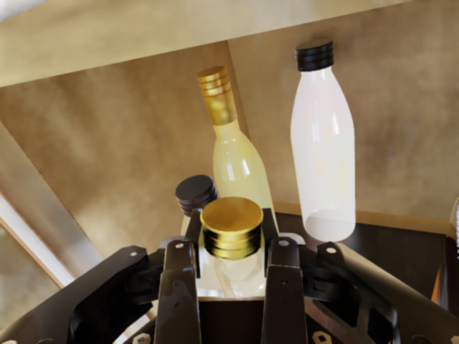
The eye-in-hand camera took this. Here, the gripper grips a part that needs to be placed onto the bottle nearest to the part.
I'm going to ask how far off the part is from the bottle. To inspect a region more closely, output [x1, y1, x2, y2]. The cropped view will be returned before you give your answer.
[200, 200, 320, 320]
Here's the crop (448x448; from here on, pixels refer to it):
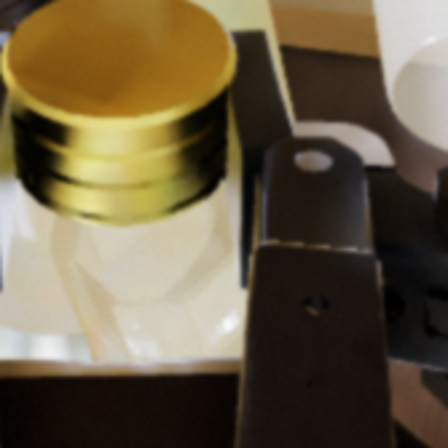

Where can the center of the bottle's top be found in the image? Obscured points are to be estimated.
x=154, y=221

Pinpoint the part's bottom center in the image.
x=122, y=144

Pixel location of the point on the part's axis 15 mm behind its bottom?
x=118, y=66

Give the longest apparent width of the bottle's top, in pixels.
217 px

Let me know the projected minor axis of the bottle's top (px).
170 px

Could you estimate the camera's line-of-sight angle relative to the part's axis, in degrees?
49 degrees

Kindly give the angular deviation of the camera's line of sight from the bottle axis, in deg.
41 degrees

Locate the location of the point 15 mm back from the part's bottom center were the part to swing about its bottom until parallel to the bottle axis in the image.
x=97, y=74

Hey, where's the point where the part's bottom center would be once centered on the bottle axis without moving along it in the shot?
x=143, y=189

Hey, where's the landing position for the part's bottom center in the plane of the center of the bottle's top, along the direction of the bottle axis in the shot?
x=133, y=175

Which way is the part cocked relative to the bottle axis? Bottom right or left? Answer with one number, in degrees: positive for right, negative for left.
-13

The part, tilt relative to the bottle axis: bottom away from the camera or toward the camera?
toward

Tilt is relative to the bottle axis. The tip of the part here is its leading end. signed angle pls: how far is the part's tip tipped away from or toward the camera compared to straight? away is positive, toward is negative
-2°

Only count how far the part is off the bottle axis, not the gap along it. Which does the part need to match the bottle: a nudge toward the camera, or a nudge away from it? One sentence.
It needs a nudge toward the camera.

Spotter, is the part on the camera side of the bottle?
No

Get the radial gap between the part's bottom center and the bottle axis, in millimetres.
10.0 mm
